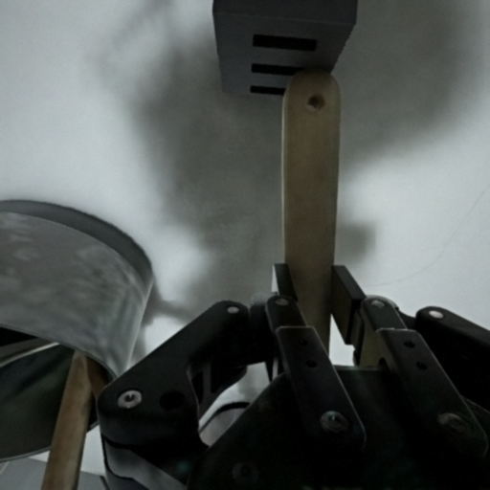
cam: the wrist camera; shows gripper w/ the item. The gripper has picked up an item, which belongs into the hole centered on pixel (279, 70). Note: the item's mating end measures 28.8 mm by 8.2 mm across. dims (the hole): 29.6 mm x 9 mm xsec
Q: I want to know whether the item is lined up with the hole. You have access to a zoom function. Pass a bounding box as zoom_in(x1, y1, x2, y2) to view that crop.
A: zoom_in(180, 0, 460, 280)
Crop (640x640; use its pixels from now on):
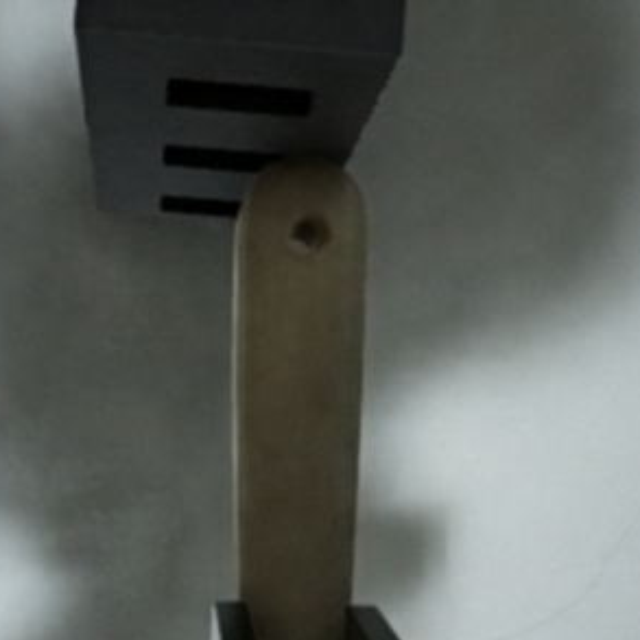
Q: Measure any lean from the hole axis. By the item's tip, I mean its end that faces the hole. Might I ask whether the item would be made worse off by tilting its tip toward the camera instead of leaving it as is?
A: No
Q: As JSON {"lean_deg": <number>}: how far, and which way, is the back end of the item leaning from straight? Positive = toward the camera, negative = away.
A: {"lean_deg": 1.7}
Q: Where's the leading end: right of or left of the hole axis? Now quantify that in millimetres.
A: right, 17 mm
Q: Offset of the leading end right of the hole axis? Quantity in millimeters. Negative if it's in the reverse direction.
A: 17
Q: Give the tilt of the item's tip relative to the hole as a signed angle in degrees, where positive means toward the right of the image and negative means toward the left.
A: -3.1°
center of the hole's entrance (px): (226, 160)
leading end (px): (301, 164)
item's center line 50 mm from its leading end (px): (297, 382)
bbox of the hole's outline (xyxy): [161, 144, 294, 175]
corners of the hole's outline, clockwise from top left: (162, 144), (294, 155), (286, 175), (161, 165)
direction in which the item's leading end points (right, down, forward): [0.03, -1.00, 0.05]
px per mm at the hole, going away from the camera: 2.3
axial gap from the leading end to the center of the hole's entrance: 1 mm
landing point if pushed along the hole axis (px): (302, 159)
